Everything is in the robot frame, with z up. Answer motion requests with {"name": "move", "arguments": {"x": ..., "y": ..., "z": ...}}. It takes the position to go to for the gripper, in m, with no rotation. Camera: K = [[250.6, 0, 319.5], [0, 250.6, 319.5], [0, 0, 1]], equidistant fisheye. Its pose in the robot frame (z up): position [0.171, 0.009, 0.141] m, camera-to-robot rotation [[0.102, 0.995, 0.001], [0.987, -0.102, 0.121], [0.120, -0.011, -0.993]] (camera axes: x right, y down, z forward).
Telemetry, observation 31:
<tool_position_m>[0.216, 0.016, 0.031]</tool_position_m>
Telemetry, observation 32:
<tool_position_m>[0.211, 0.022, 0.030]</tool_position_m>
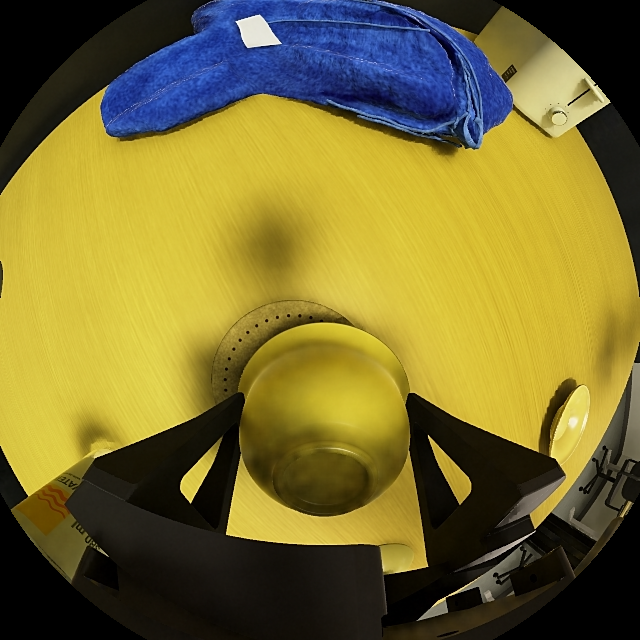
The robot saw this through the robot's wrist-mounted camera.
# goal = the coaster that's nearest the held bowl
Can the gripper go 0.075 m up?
{"name": "move", "arguments": {"x": 0.211, "y": 0.022, "z": 0.105}}
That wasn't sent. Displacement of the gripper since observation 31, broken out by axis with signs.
[-0.005, 0.006, -0.001]
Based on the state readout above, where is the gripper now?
[0.211, 0.022, 0.030]
